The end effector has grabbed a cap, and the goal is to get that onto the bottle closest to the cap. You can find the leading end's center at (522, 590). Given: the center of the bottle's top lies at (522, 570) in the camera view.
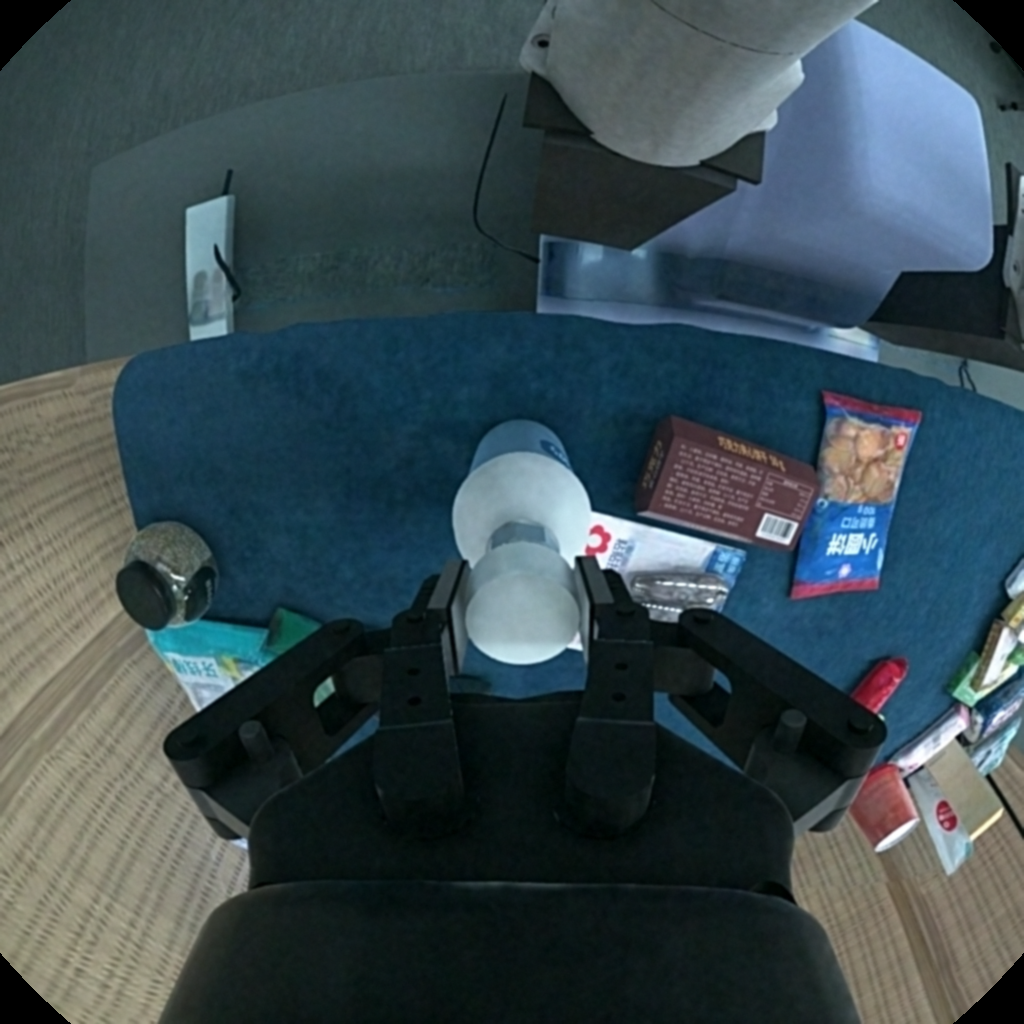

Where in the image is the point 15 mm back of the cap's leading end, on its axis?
(522, 617)
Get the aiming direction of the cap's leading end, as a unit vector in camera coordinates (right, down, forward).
[0.00, -0.41, 0.91]
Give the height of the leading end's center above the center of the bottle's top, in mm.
30.4 mm
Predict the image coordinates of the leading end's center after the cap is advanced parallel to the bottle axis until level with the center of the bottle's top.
(521, 548)
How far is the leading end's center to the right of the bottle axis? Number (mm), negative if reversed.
-0.5
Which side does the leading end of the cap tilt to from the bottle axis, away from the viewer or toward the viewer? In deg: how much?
Toward, 2 degrees
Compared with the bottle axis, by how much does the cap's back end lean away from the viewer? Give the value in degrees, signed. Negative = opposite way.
+2
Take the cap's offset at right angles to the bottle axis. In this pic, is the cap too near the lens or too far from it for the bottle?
Too near
